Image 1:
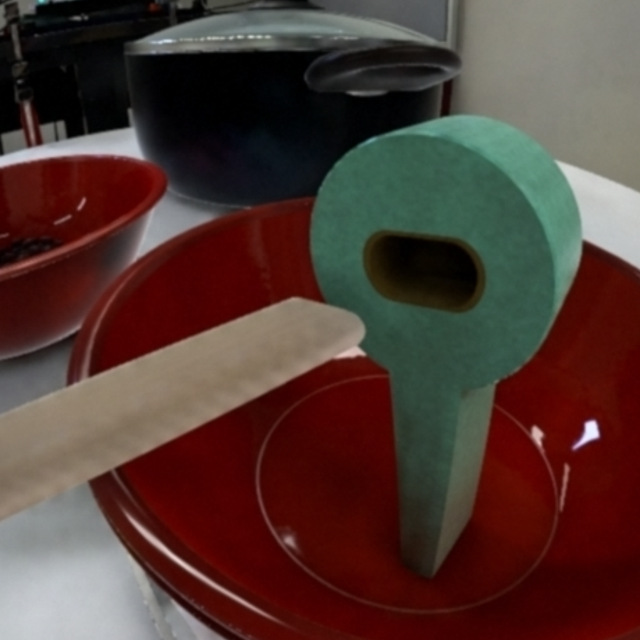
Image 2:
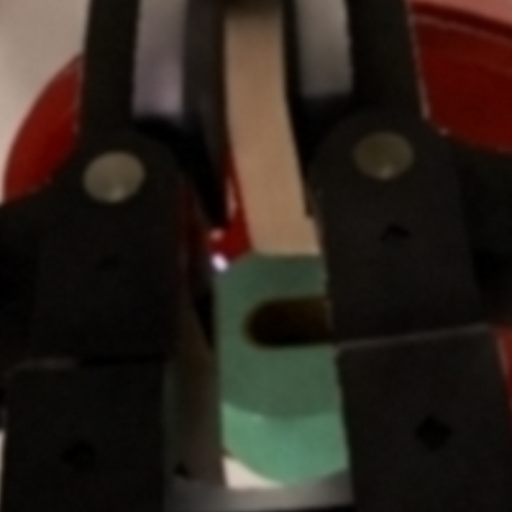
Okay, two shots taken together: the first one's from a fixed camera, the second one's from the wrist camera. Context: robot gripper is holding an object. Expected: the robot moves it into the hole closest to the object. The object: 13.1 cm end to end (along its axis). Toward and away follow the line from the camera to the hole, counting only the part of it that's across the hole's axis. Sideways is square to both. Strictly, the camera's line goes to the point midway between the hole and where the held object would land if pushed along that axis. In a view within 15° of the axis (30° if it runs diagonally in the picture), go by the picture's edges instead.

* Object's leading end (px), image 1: [327, 319]
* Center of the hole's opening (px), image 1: [421, 271]
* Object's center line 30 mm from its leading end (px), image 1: [116, 409]
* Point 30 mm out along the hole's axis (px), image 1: [308, 363]
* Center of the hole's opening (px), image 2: [300, 321]
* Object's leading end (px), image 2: [292, 246]
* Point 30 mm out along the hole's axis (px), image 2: [265, 208]
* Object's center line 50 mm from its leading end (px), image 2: [257, 31]
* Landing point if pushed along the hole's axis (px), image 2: [315, 325]
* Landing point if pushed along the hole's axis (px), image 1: [404, 261]
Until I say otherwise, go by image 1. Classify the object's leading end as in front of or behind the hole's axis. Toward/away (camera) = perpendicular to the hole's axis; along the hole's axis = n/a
Behind
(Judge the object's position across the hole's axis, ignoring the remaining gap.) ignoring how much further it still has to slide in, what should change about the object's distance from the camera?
make it closer
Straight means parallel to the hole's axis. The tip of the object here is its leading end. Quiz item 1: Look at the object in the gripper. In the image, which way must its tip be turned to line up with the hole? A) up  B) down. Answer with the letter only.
A
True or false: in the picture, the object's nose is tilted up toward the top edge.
False
